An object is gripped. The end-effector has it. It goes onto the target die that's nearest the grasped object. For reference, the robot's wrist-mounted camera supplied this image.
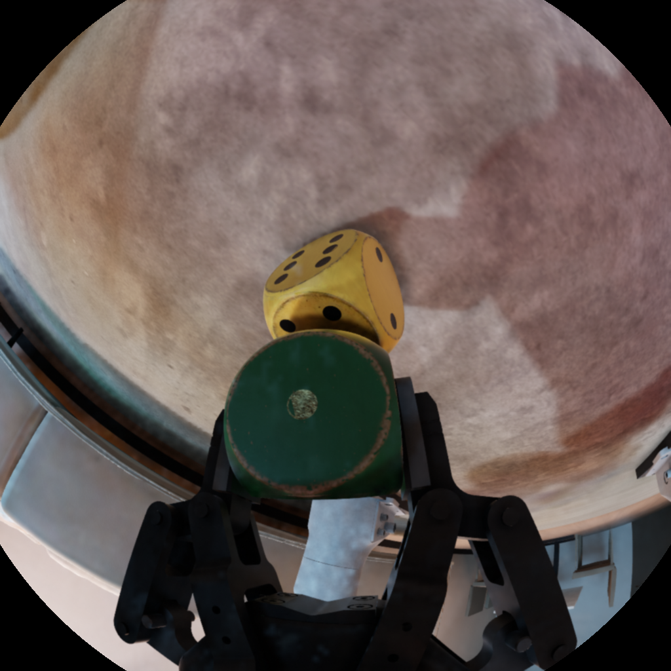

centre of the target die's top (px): [322, 339]
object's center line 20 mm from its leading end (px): [321, 413]
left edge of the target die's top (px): [266, 318]
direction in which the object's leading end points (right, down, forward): [-0.04, -0.84, 0.55]
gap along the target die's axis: 9.7 mm
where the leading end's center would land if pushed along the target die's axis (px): [327, 344]
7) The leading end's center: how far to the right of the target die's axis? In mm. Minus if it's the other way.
2.6
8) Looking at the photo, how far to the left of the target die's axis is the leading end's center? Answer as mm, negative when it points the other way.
-2.6
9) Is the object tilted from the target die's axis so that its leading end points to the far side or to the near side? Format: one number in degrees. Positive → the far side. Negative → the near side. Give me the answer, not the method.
-7
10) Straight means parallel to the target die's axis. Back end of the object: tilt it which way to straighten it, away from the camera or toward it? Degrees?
Toward the camera, 7°
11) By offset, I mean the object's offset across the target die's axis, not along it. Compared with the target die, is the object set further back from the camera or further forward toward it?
Further back
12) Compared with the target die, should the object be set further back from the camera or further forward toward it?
Further forward
